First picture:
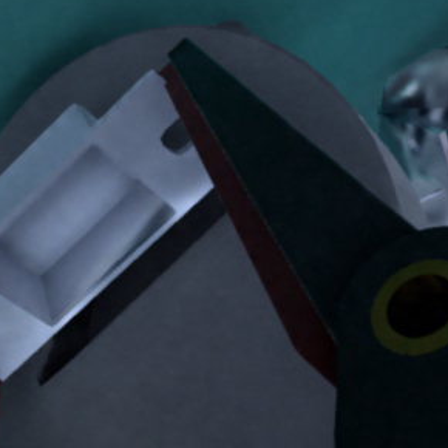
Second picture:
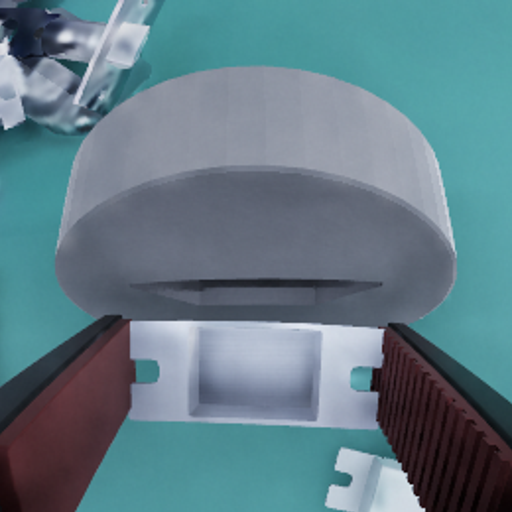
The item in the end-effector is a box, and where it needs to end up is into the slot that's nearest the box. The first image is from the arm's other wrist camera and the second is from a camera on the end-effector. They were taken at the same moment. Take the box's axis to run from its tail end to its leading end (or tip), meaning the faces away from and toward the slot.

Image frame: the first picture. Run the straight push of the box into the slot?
No. Tilt the box's tail end 14.7° down in the image and 21.0° towards the camera, pivoting on its leading end. Move the box 0.11 cm up in the image and 0.14 cm away from the camera. Then slide it straight in.
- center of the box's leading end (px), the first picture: (110, 252)
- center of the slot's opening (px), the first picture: (129, 253)
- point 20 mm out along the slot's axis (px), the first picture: (70, 231)
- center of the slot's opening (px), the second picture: (256, 292)
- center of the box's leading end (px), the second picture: (256, 320)
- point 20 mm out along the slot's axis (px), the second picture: (255, 366)
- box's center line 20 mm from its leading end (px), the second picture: (254, 398)
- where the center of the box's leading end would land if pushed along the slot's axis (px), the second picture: (256, 289)
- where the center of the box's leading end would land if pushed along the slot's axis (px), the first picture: (133, 260)
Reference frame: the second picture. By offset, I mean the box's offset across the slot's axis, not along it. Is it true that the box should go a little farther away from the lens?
Yes
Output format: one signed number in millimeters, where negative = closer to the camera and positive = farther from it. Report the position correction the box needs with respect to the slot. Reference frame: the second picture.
1.8
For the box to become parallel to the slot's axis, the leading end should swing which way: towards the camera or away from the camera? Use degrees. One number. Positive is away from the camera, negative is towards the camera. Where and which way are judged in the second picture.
25.4
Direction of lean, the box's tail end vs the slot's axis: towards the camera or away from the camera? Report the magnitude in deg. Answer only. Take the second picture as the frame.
away, 25.4°
